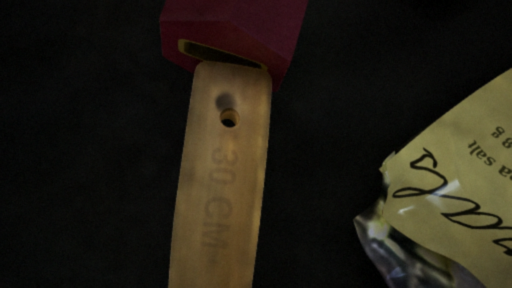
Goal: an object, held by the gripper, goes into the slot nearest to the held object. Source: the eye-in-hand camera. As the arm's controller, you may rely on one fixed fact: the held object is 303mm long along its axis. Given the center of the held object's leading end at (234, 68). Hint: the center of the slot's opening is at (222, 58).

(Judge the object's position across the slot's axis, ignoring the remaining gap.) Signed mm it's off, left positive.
-5 mm
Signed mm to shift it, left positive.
5 mm
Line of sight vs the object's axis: 63 degrees
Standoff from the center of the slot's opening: 1 mm
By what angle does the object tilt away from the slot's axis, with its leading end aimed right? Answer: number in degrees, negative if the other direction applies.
-10
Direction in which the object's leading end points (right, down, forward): [0.10, -0.94, 0.32]
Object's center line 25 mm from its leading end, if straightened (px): (212, 136)
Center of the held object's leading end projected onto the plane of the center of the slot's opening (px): (235, 64)
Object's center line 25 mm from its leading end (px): (225, 139)
